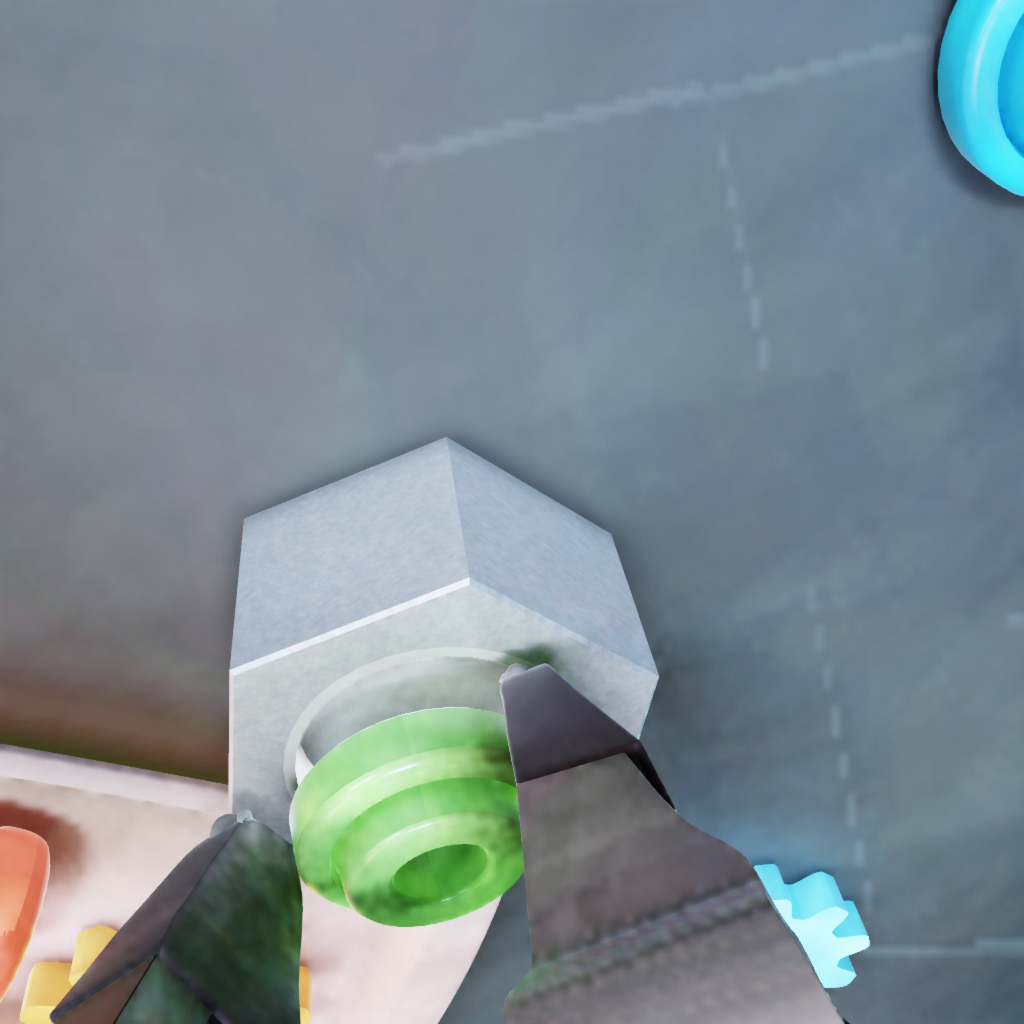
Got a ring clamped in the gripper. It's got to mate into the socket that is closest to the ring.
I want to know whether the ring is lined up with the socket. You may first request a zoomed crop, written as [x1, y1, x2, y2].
[260, 464, 820, 1024]
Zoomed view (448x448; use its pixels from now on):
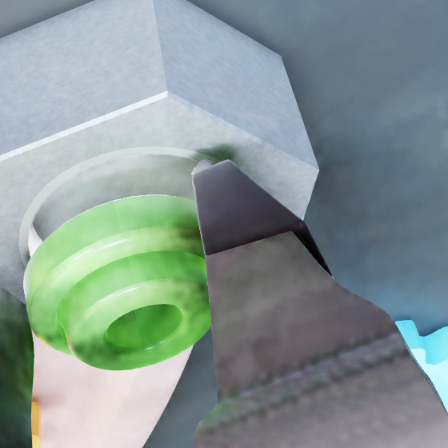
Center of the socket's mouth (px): (143, 237)
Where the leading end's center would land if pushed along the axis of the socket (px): (125, 239)

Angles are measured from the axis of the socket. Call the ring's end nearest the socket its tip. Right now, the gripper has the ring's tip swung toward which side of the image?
Left

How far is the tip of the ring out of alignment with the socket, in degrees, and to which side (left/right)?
8 degrees, left
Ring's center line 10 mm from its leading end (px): (140, 312)
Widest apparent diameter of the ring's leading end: 212 px
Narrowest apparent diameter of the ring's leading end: 119 px
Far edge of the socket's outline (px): (149, 308)
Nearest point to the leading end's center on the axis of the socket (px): (145, 257)
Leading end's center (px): (127, 259)
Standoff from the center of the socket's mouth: 4.3 mm
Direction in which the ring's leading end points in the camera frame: [-0.28, -0.65, 0.71]
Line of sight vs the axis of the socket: 50 degrees
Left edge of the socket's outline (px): (26, 251)

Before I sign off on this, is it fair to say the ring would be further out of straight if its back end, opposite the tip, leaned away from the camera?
Yes

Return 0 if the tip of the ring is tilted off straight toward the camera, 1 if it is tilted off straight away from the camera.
0
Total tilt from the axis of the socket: 10 degrees
